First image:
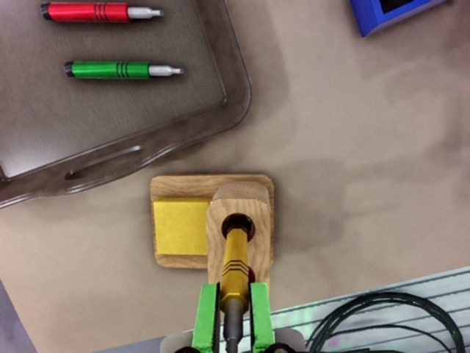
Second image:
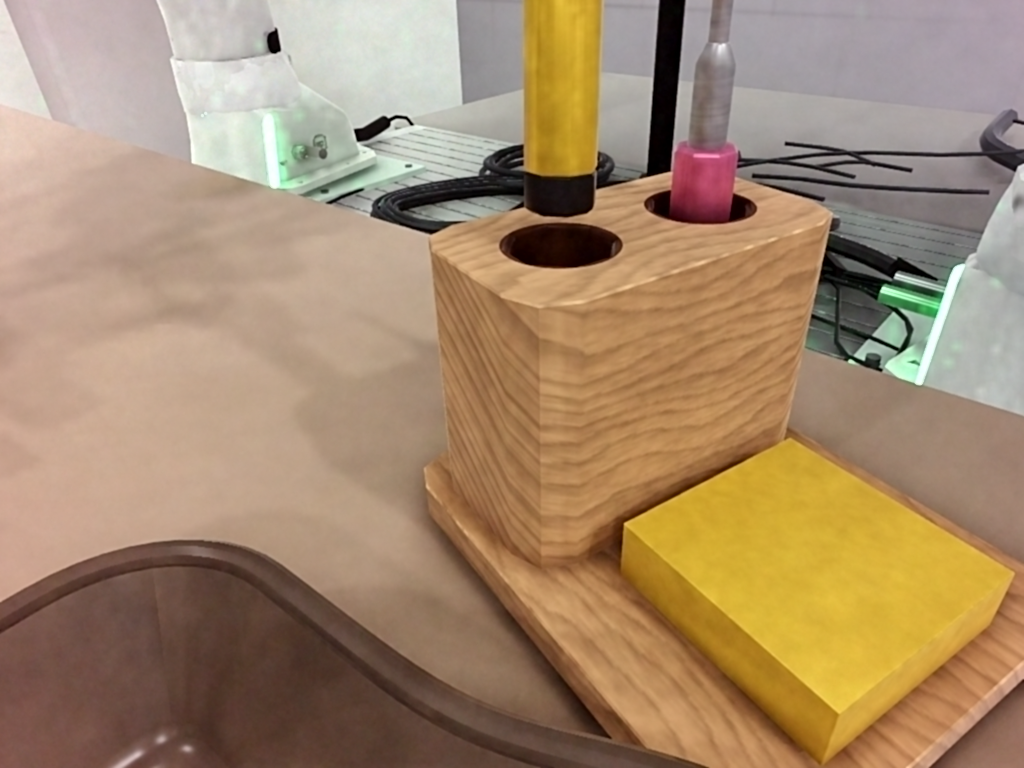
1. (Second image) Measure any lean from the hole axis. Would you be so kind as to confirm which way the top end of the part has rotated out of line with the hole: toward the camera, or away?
Away
